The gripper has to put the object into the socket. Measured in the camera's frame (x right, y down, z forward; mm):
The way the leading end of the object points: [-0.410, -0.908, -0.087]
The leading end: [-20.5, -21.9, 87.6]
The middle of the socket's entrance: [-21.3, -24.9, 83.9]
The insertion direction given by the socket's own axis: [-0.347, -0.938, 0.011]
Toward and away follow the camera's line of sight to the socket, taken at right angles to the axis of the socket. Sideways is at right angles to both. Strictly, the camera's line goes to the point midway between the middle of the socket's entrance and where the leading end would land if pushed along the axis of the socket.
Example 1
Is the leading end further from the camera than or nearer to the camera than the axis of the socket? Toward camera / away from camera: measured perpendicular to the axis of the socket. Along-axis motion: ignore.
Further
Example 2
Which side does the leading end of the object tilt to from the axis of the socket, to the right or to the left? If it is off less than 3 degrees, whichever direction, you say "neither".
Left
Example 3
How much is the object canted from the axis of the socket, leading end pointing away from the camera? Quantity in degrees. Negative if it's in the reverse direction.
-5
